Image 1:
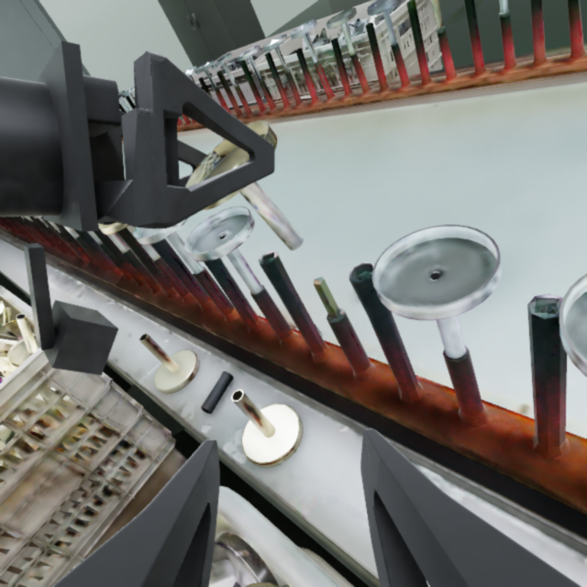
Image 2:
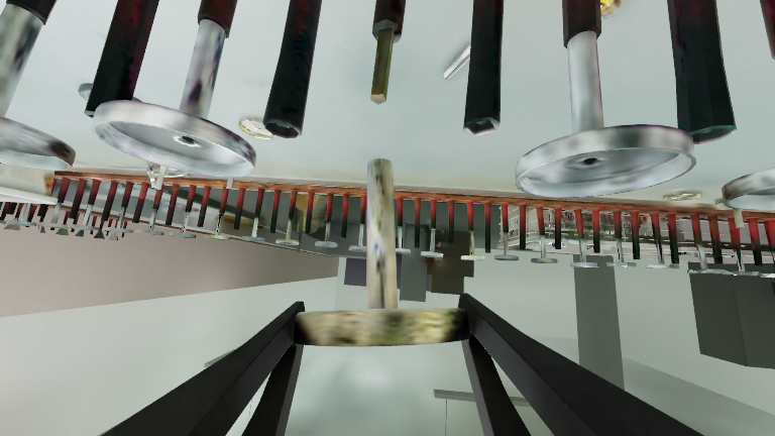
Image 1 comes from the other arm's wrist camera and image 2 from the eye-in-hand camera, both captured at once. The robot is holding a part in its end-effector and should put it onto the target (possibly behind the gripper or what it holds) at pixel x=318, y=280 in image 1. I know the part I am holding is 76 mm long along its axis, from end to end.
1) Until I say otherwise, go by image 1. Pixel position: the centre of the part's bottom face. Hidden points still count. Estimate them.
[296, 243]
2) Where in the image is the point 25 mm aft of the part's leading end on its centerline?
[275, 219]
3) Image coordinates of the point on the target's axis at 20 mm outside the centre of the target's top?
[307, 260]
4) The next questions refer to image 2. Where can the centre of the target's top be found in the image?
[378, 99]
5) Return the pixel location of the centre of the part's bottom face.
[380, 165]
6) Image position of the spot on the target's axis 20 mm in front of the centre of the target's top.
[375, 136]
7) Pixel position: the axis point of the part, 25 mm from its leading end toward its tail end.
[380, 213]
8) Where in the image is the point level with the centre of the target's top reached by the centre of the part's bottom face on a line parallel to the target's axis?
[385, 100]
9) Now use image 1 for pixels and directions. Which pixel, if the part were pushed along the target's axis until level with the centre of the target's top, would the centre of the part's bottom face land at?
[314, 279]
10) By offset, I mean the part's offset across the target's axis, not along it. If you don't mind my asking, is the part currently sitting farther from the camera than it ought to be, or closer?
farther
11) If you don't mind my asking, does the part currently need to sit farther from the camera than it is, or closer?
closer
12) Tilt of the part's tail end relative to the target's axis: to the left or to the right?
left
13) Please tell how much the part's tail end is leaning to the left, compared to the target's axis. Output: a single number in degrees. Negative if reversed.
11
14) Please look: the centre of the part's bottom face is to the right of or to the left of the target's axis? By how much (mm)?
left, 1.7 mm
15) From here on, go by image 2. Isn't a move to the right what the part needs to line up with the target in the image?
No
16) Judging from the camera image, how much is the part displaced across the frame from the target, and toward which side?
3.5 mm toward the right
